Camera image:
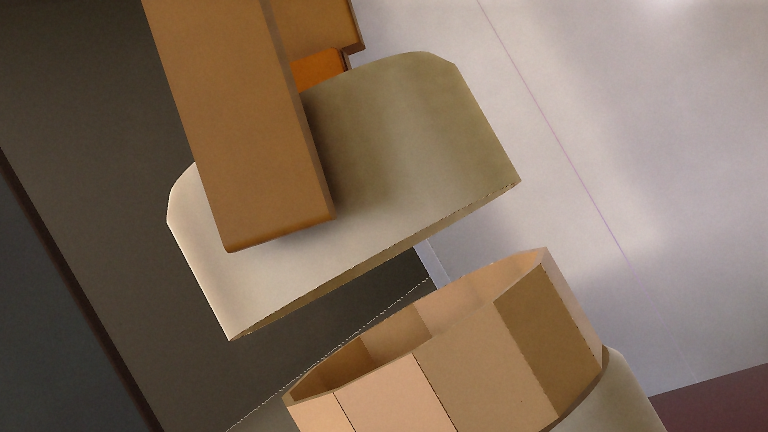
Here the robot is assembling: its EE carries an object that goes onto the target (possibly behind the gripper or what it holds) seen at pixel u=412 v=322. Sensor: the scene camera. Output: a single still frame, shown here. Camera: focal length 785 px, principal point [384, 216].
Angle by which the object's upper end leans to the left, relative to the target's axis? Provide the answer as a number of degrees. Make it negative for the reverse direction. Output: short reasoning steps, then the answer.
Bottom at [377, 261]
20 mm back along its center line: [317, 151]
If it were straight, that would be at [313, 151]
The difference has a component of 3.3 px to the right
At about 6.33 px/mm, that's 3.3 / 6.33 = 0.5 mm
Its upper end leans asin(0.5 / 20) = 1° that way, so its bottom points to the left
Final answer: -1

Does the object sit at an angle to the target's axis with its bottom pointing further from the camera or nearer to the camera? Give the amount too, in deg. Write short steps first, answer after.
If it were straight, the object would be seen about 87° from end-on
It's seen about 92° from end-on
Its upper end leans 92 - 87 = 5° further from the camera, so its bottom points nearer to the camera
Final answer: nearer, 5°

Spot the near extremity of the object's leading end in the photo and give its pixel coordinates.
[374, 256]

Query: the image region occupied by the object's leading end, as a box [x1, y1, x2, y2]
[229, 181, 521, 341]

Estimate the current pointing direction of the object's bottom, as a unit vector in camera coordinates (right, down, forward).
[0.48, 0.87, -0.08]

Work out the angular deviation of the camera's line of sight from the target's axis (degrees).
82°

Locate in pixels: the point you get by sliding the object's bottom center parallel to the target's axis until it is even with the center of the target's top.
[412, 322]
